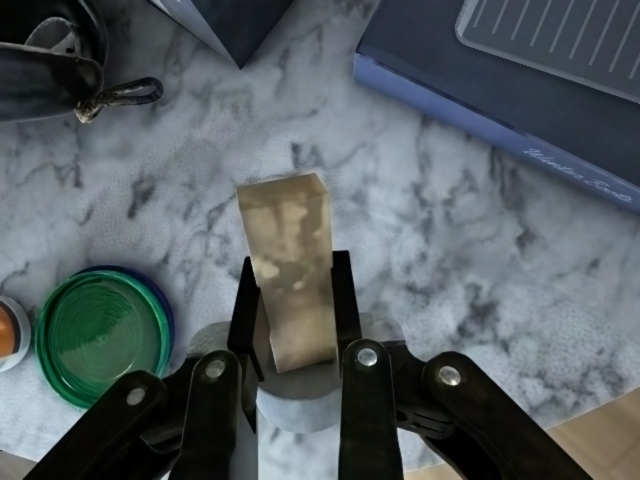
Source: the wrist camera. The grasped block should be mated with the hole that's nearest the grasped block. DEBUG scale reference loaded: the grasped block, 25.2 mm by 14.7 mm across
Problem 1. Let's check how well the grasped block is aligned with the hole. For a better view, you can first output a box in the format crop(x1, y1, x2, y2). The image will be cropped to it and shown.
crop(130, 70, 460, 400)
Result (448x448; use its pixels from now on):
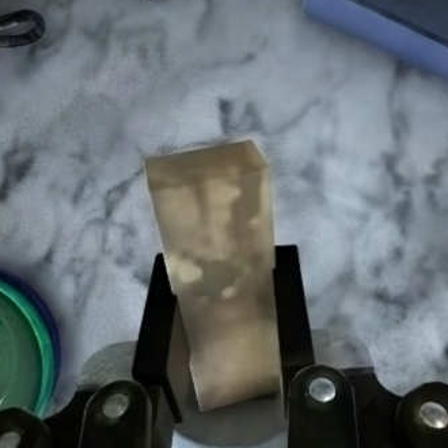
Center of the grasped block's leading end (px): [237, 381]
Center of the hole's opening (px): [234, 378]
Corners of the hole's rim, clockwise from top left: [197, 360], [278, 358], [276, 399], [188, 400]
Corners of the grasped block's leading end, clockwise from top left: [192, 373], [269, 352], [283, 389], [200, 413]
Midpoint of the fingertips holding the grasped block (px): [229, 273]
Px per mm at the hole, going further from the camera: 2.4
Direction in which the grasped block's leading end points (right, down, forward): [0.07, 0.81, 0.59]
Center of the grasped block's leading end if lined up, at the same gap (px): [234, 374]
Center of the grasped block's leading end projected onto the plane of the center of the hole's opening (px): [237, 385]
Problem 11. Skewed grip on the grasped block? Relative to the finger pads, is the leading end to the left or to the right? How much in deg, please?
0°
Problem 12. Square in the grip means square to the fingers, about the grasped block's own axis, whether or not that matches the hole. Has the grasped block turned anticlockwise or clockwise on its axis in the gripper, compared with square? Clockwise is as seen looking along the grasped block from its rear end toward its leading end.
Anticlockwise
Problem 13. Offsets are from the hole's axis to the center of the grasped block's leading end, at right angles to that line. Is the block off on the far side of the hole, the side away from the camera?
No
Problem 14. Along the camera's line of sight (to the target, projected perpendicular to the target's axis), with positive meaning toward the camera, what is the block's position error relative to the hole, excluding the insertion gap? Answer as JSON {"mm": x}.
{"mm": 2.9}
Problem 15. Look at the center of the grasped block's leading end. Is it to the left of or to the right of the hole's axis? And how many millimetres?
0.6 mm right
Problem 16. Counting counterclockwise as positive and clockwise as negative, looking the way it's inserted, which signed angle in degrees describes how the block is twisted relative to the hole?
19°
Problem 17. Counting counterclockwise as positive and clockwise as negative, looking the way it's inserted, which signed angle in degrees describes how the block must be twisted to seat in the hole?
-19°
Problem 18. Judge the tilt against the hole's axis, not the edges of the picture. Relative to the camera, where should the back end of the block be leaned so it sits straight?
Away from the camera
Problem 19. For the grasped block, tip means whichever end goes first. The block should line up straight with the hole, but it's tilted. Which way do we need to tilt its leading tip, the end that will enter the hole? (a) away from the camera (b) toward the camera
b
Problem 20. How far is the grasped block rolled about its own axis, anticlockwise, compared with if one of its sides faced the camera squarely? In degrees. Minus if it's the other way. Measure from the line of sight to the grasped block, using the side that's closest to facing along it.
6
